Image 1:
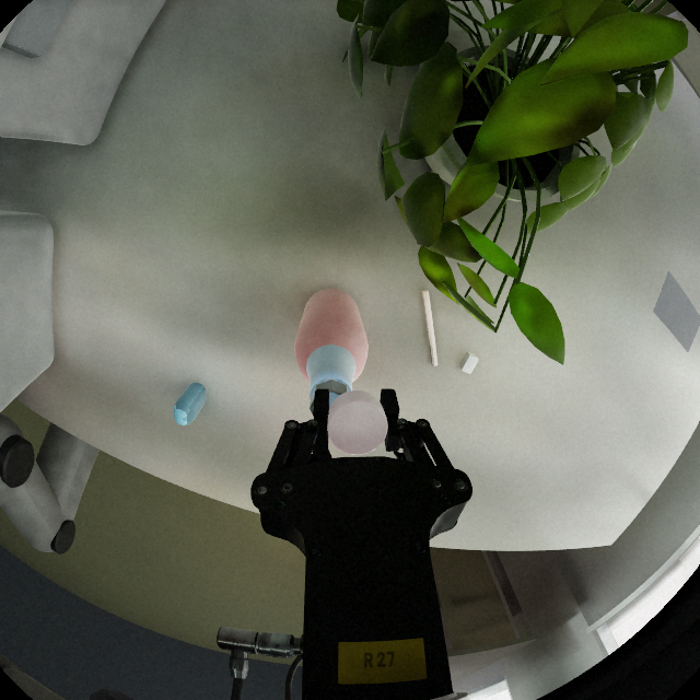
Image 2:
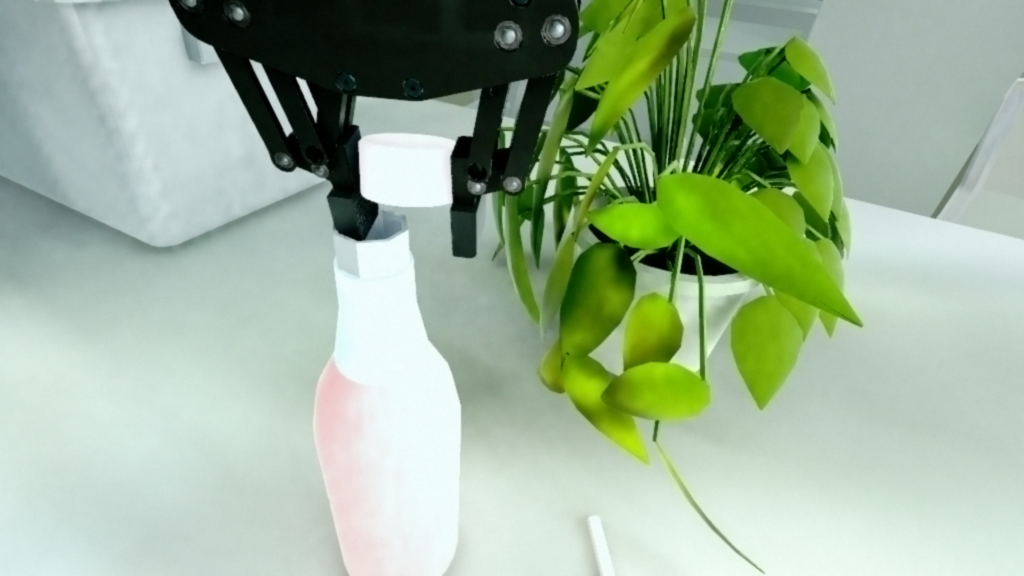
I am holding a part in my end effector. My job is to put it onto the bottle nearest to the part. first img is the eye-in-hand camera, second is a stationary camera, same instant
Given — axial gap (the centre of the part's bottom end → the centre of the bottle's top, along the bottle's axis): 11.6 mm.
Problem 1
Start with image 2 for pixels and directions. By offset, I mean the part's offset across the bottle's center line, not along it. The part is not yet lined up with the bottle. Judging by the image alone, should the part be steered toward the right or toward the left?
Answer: Toward the left

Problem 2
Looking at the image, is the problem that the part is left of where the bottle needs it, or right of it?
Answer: It's right of it.

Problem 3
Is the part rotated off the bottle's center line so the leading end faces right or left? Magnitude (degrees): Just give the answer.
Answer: left, 3 degrees

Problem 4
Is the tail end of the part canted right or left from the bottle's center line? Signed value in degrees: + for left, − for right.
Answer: -3

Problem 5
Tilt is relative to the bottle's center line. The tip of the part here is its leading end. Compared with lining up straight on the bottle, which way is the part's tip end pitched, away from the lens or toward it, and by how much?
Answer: Toward the lens, 10°

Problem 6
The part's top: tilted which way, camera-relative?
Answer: Away from the camera.
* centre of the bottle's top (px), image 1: (331, 408)
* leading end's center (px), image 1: (356, 416)
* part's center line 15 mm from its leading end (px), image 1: (357, 428)
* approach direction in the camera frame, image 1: [-0.05, -0.36, 0.93]
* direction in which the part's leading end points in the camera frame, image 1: [-0.04, -0.18, 0.98]
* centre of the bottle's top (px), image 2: (370, 224)
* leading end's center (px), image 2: (411, 193)
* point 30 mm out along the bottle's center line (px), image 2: (361, 131)
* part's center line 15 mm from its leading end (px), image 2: (411, 144)
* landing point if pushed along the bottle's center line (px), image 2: (412, 226)
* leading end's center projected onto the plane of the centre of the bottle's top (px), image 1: (354, 405)
